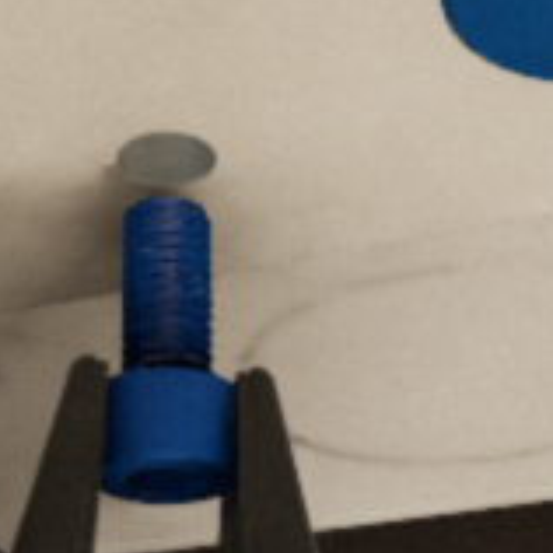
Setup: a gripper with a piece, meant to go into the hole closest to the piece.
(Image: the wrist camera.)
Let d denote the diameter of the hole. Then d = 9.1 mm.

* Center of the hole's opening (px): (166, 161)
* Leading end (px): (167, 217)
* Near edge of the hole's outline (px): (166, 133)
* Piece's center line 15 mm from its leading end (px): (167, 370)
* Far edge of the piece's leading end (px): (167, 237)
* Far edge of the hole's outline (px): (166, 187)
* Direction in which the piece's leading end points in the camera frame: [-0.01, -0.87, 0.49]
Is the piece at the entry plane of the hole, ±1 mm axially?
No
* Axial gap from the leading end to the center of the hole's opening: 0.6 cm
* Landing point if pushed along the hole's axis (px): (167, 159)
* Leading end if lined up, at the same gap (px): (166, 219)
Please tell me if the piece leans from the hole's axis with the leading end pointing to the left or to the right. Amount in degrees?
0°
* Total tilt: 4°
